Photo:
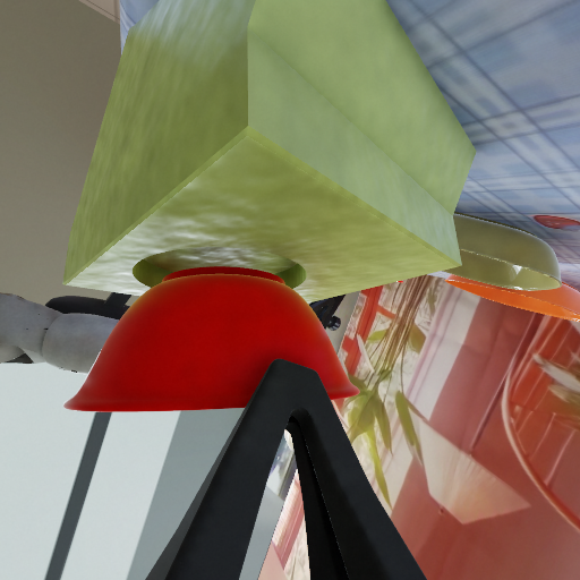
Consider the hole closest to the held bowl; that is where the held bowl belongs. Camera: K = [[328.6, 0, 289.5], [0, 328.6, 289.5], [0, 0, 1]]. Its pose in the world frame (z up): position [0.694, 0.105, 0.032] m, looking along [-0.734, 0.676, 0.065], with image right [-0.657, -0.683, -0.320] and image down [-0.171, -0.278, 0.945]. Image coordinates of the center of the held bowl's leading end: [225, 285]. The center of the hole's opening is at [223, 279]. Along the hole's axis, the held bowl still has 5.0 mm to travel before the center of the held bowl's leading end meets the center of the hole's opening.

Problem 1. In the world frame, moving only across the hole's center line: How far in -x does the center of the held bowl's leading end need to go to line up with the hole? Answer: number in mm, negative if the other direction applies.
3.4

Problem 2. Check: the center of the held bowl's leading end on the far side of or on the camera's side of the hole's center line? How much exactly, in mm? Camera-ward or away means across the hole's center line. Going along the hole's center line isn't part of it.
camera's side, 6.7 mm

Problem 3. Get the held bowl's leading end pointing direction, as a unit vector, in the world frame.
[0.00, 0.46, -0.89]

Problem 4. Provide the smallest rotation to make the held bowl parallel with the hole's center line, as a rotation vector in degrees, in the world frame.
[1, 0, 0]

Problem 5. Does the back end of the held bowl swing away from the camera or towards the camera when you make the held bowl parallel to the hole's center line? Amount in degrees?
towards, 1°

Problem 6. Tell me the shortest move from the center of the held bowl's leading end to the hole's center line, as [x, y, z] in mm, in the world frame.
[-3.4, 5.1, 2.7]
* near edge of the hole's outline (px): [224, 247]
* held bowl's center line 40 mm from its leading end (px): [224, 376]
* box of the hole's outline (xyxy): [132, 247, 306, 299]
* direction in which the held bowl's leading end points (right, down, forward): [-0.03, -0.97, 0.25]
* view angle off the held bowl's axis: 75°
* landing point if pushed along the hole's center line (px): [225, 275]
